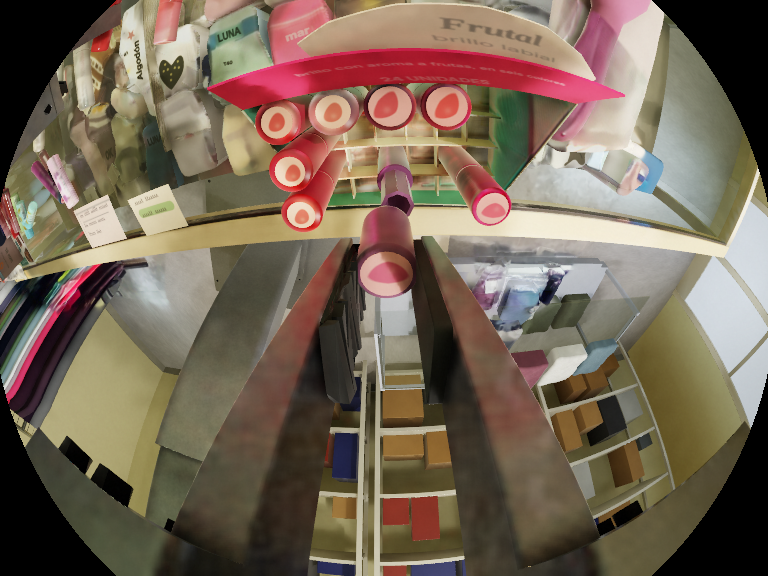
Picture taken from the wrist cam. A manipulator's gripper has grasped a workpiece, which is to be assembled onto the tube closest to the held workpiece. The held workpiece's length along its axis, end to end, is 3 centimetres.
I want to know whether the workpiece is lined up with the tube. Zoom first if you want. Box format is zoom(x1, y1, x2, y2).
zoom(290, 150, 470, 330)
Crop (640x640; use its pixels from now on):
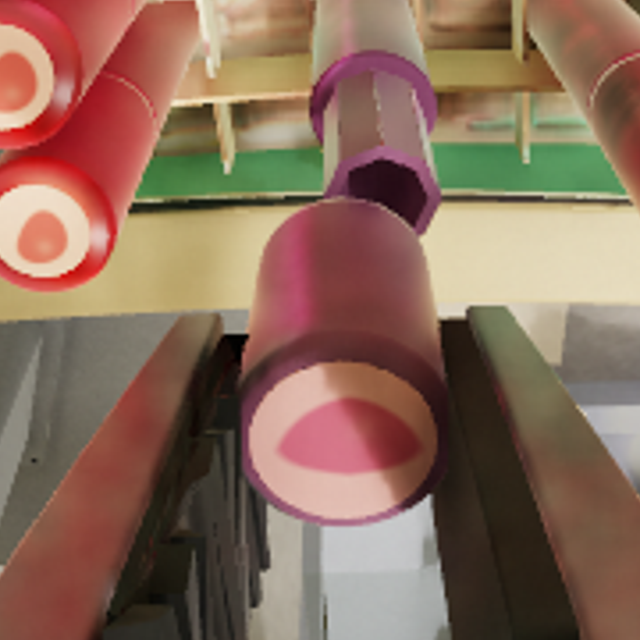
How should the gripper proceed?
Swing the workpiece's back end 6 degrees away from the viewer, pivoting on its leading end. Move the workpiece 4.5 mm to the right and 2.6 mm toward the viewer. Then guide it straight on.
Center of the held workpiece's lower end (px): [343, 275]
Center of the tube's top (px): [382, 199]
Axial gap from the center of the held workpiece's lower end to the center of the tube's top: 11.8 mm
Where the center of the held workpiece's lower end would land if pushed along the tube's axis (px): [342, 222]
